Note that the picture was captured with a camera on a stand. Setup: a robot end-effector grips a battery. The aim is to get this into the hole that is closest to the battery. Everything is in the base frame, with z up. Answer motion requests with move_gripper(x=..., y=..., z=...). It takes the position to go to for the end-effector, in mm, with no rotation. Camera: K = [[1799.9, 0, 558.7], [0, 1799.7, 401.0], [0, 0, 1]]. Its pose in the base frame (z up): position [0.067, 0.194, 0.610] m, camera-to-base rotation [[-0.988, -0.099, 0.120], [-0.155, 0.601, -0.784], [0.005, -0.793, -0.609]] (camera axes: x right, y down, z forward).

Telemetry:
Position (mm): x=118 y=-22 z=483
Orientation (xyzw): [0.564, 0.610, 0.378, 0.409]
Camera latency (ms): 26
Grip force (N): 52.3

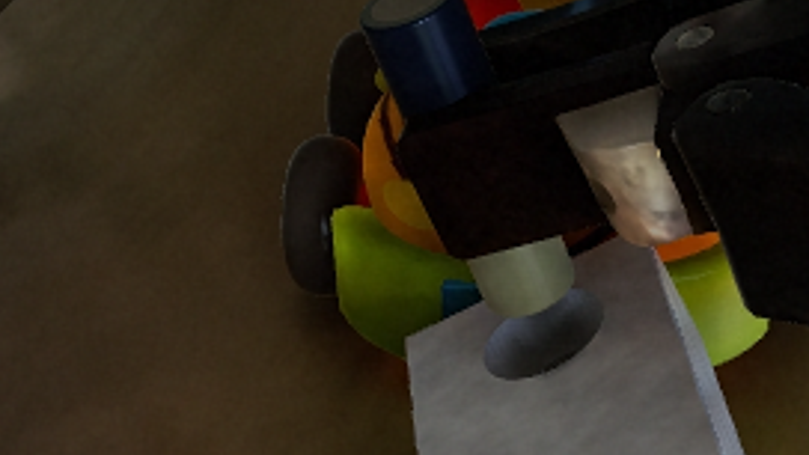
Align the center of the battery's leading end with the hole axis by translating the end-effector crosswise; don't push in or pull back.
move_gripper(x=116, y=-15, z=483)
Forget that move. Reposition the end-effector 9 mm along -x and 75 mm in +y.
move_gripper(x=109, y=53, z=483)
